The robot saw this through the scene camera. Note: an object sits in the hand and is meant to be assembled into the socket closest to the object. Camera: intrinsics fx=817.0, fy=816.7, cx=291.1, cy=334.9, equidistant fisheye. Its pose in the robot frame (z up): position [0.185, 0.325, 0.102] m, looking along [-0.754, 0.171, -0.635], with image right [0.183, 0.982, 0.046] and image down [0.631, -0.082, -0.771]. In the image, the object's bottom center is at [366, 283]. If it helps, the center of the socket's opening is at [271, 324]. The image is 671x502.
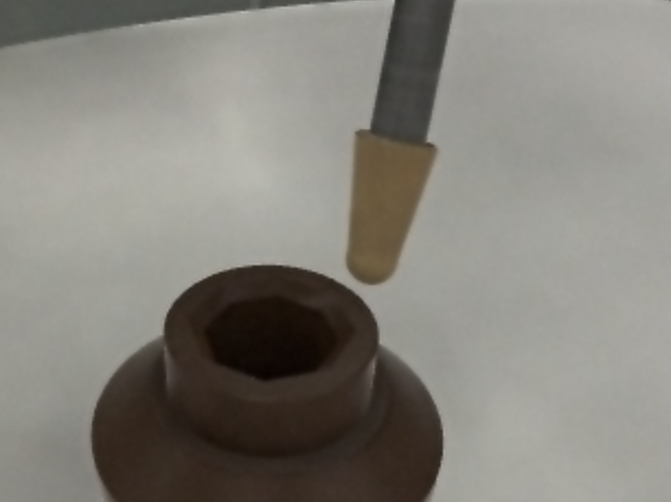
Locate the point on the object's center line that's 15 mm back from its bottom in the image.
[400, 120]
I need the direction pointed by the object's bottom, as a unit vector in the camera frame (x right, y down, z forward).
[-0.17, 0.91, 0.37]
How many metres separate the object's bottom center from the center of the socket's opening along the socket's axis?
0.009 m
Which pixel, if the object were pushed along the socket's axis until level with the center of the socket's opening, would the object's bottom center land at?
[356, 360]
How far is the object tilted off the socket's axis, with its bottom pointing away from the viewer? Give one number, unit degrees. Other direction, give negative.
-18
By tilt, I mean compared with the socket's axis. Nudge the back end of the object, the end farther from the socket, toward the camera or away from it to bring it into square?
Toward the camera
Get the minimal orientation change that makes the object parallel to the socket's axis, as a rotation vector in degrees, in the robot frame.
[11, 16, 0]
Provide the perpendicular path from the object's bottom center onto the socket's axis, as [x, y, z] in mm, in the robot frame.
[-6.6, -7.3, 0.0]
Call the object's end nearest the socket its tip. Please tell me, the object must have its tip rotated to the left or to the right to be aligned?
To the right.
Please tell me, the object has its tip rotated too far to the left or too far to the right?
Too far to the left.
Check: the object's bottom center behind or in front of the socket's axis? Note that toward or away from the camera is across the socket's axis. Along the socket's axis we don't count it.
in front
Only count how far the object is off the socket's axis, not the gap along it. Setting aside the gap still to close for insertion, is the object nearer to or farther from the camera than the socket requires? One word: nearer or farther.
nearer
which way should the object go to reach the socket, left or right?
left
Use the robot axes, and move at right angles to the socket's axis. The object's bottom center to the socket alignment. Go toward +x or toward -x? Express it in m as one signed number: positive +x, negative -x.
-0.007
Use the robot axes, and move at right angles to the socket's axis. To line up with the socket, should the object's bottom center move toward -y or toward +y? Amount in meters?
0.007 m -y
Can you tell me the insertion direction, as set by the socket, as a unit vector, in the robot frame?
[0.00, 0.00, -1.00]
